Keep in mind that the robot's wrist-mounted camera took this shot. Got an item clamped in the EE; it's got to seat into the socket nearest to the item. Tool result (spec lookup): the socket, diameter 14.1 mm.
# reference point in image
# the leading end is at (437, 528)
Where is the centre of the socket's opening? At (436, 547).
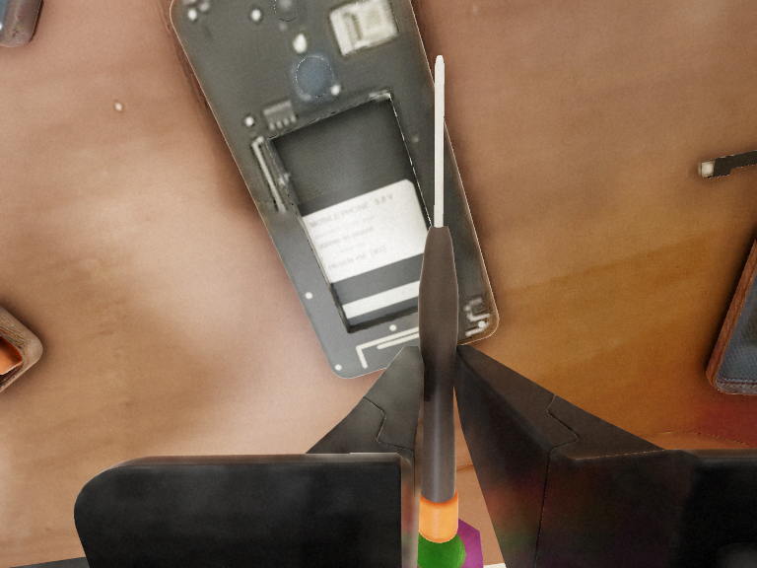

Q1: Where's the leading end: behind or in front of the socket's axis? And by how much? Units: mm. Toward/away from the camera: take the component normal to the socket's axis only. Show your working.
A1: Leading end at (437, 528), socket at (436, 547)
Gap along the axis ≈ 2.1 mm
Pushed straight in, it lands at (436, 533)
Its miss has a component of 13.5 px away from the viewer
Scale that way ≈ 3.28 px/mm
Offset = 13.5 / 3.28 = 4.1 mm
Final answer: 4.1 mm behind

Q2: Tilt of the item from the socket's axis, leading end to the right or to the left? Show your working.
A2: Leading end at (437, 528)
50 mm back along its center line: (437, 361)
If it were straight, that would be at (453, 375)
The difference has a component of 18.0 px to the left
At about 4.1 px/mm, that's 18.0 / 4.1 = 4.4 mm
Its rear end leans asin(4.4 / 50) = 5° that way, so its leading end points to the right
Final answer: Right

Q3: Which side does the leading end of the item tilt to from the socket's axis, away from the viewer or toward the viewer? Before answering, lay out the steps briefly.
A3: If it were straight, the item would be seen about 40° from end-on
It's seen about 47° from end-on
Its rear end leans 47 - 40 = 7° away from the viewer, so its leading end points toward the viewer
Final answer: Toward

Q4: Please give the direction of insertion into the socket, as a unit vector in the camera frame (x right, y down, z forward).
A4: [-0.03, 0.94, 0.34]
